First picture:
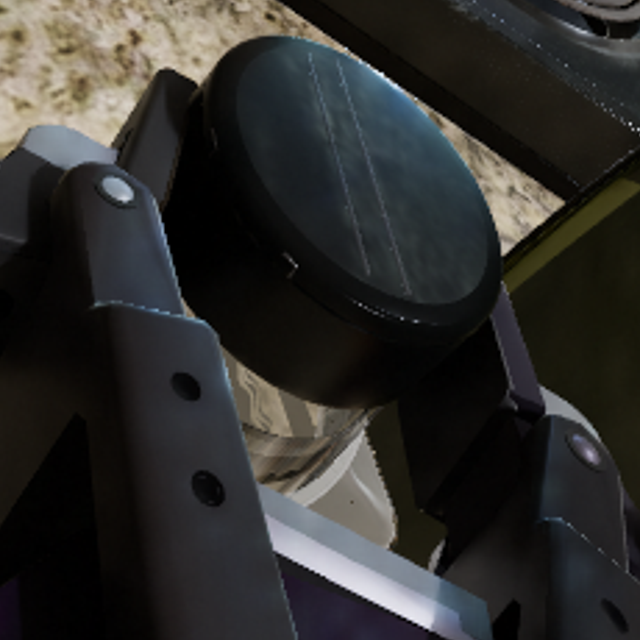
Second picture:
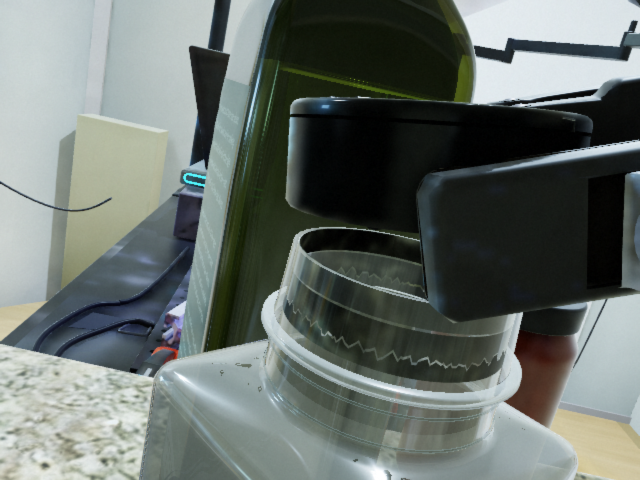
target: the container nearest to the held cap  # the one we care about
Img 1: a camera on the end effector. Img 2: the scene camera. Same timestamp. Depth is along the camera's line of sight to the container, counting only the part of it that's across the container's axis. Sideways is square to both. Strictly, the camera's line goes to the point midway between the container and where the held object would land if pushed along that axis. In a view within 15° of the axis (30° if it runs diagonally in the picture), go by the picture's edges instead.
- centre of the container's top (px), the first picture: (279, 288)
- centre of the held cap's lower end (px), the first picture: (295, 239)
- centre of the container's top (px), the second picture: (407, 260)
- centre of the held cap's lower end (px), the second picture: (424, 209)
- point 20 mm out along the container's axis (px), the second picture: (433, 166)
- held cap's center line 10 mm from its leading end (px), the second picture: (429, 158)
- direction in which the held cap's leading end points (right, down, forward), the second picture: [-0.07, 0.98, 0.20]
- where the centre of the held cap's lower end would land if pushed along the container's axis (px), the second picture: (409, 264)
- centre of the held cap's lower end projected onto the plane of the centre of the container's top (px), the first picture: (262, 276)

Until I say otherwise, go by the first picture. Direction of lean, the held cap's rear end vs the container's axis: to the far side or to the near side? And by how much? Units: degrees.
9° to the far side

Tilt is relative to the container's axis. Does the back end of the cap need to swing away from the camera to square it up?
No

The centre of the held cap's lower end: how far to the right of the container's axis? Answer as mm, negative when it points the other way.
-3.4

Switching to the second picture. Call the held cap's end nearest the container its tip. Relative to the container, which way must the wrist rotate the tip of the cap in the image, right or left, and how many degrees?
Left, 9 degrees

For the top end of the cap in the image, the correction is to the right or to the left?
right
